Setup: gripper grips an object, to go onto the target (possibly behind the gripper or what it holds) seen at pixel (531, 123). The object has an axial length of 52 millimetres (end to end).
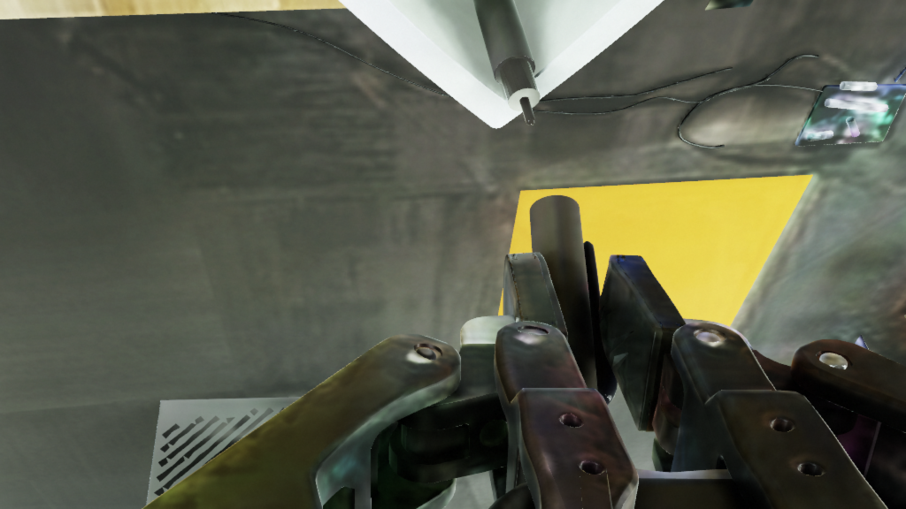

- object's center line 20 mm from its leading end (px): [560, 278]
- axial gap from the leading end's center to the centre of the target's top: 29.4 mm
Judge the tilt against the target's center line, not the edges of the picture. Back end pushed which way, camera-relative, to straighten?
Toward the camera.
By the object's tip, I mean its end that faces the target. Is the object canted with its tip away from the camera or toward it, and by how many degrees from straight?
Tip toward the camera, 7°
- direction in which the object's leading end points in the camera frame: [0.00, -0.84, 0.54]
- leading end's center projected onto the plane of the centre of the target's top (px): [530, 134]
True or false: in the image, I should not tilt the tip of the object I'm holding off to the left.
False
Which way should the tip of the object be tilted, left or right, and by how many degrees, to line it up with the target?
Left, 10 degrees
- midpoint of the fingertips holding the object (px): [564, 292]
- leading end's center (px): [554, 209]
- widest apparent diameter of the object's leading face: 50 px
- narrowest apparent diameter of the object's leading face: 29 px
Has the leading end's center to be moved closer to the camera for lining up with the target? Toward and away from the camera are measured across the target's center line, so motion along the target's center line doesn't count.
yes
